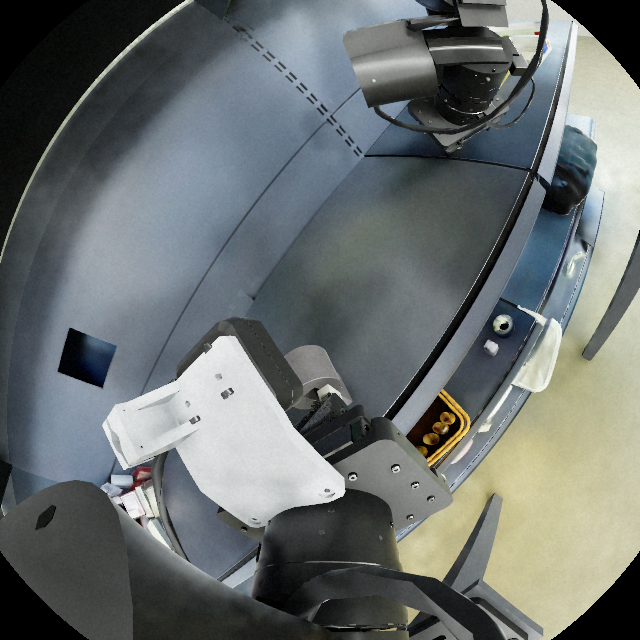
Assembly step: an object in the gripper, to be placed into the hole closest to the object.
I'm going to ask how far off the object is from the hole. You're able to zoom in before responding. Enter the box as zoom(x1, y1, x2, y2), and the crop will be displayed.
zoom(270, 330, 370, 430)
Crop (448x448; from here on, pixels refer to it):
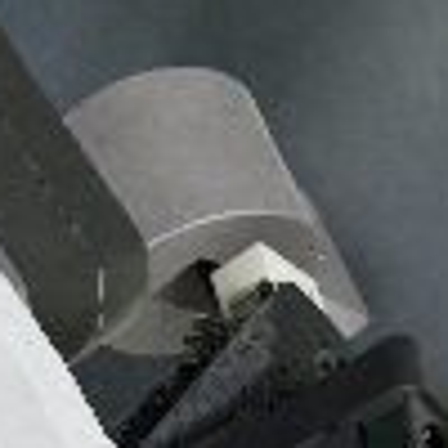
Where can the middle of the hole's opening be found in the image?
[209, 289]
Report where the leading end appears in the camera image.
[262, 276]
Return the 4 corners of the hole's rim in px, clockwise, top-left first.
[147, 298], [199, 256], [268, 279], [217, 318]
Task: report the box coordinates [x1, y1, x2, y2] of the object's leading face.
[209, 239, 314, 310]
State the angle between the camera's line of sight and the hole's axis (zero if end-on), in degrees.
60°
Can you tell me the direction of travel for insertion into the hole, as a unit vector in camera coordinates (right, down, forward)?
[-0.34, -0.64, 0.69]
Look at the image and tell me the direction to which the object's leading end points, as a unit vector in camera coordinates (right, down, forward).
[-0.22, -0.57, 0.79]
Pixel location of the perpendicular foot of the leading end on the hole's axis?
[217, 308]
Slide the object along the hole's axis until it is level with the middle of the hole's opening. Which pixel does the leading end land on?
[254, 257]
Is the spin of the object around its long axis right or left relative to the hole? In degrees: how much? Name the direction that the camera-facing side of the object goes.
Right, 6°
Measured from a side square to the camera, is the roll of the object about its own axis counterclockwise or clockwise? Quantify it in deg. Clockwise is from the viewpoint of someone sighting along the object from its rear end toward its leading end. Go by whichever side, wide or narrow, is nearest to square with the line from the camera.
Counterclockwise, 25°
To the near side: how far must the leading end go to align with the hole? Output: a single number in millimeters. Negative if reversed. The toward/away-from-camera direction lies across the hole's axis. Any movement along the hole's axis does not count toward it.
-4.3
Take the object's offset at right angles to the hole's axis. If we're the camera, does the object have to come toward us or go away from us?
away from us
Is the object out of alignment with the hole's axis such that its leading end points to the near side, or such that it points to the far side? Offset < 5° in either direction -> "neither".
Far side
